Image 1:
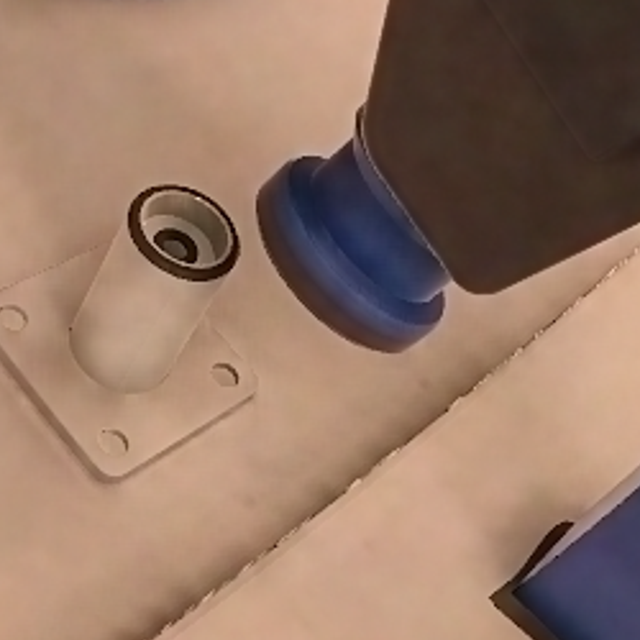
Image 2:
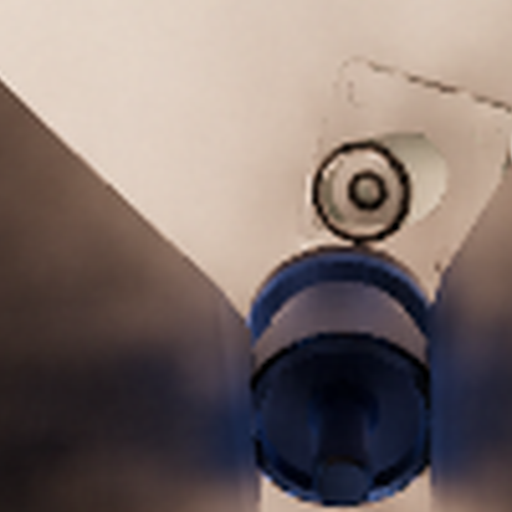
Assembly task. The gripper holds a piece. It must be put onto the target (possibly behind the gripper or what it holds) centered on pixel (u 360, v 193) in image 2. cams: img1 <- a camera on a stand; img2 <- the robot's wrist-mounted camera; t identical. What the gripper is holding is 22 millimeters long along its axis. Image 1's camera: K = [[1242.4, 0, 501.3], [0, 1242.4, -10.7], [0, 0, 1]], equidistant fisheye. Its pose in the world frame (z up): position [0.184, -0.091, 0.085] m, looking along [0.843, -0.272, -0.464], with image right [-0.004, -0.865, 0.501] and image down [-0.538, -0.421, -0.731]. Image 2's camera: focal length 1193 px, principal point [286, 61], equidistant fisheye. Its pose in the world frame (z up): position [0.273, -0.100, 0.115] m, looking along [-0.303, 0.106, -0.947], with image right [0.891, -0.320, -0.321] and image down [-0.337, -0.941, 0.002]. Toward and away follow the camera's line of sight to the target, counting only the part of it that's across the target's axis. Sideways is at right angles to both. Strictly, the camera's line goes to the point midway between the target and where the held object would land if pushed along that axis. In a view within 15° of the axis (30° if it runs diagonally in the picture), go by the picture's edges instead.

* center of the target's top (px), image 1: [186, 228]
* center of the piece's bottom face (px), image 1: [334, 268]
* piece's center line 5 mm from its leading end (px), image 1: [386, 222]
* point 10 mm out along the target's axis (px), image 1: [240, 132]
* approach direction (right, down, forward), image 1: [-0.50, 0.73, 0.46]
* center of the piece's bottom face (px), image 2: [341, 329]
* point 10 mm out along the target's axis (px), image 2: [323, 208]
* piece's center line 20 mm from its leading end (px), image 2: [342, 463]
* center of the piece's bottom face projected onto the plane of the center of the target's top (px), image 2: [359, 315]
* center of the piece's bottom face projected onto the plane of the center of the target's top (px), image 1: [303, 313]
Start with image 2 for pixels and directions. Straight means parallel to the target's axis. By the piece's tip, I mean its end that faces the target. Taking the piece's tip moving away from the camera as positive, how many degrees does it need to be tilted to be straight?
-8°
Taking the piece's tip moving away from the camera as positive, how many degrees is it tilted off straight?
8°
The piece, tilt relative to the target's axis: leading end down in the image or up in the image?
up
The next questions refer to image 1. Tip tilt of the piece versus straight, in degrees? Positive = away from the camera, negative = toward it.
-15°
